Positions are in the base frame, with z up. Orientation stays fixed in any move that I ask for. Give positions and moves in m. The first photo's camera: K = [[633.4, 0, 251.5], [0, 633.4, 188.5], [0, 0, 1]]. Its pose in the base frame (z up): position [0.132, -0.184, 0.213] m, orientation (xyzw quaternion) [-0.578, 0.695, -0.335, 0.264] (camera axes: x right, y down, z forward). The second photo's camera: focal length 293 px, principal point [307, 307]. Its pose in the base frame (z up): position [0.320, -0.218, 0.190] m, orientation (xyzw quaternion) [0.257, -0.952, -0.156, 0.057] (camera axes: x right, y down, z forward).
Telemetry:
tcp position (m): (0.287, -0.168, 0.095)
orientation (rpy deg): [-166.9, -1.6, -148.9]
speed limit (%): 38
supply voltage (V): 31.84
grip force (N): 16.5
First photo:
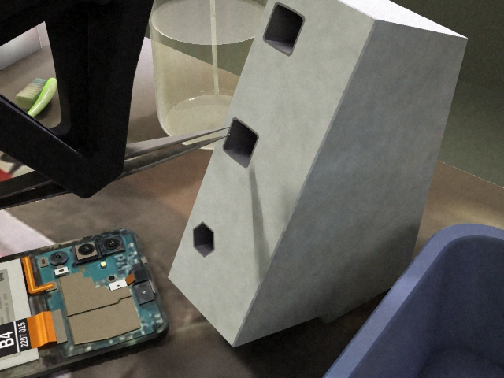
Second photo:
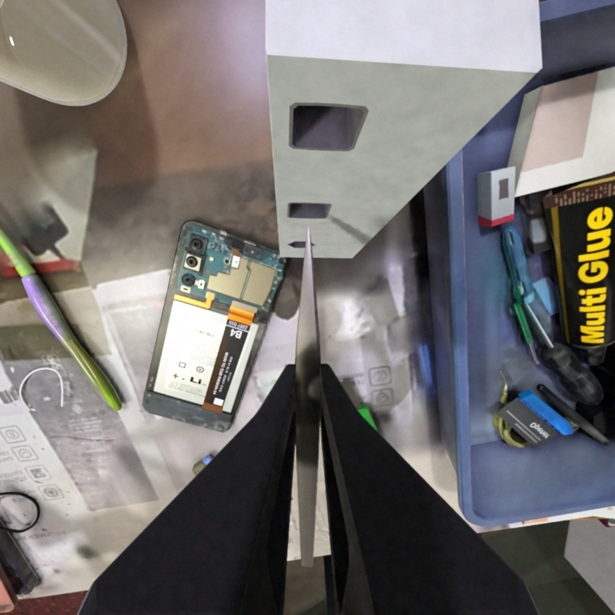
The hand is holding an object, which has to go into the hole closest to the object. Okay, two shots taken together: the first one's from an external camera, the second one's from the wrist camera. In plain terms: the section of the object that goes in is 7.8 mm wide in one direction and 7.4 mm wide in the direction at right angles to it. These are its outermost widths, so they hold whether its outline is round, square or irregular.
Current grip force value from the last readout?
16.5 N
